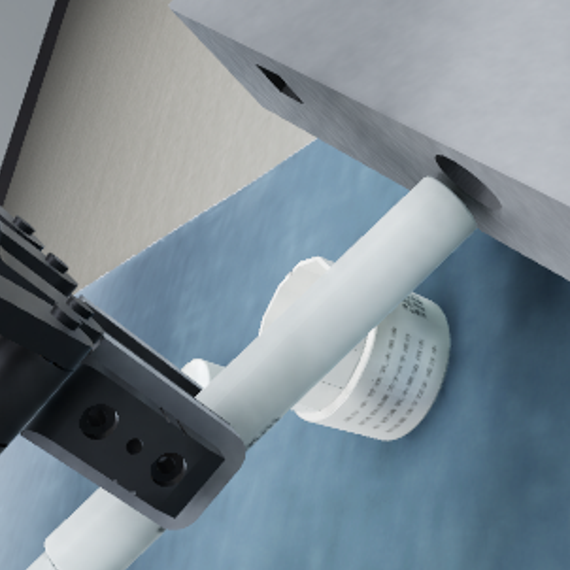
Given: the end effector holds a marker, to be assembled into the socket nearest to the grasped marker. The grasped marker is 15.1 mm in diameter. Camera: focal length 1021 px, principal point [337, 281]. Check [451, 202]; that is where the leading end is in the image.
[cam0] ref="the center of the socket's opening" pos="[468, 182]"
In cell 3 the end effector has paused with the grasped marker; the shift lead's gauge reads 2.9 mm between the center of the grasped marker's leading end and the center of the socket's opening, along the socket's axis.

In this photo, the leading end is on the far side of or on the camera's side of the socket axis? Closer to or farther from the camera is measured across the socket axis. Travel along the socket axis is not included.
far side
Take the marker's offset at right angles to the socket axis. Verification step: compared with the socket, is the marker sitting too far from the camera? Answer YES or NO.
YES
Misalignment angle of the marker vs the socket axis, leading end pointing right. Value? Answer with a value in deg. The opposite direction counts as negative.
7
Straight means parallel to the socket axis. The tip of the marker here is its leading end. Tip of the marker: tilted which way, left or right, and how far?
7° to the right
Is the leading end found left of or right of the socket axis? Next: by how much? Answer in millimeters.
0.1 mm left
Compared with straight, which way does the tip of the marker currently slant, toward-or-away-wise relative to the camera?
Away from the camera
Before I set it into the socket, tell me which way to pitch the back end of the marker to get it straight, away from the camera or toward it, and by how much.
Away from the camera by 2°
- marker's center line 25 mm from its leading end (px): [365, 285]
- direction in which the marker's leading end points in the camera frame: [0.72, -0.69, 0.10]
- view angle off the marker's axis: 77°
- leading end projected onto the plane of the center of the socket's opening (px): [460, 191]
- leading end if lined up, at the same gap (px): [458, 194]
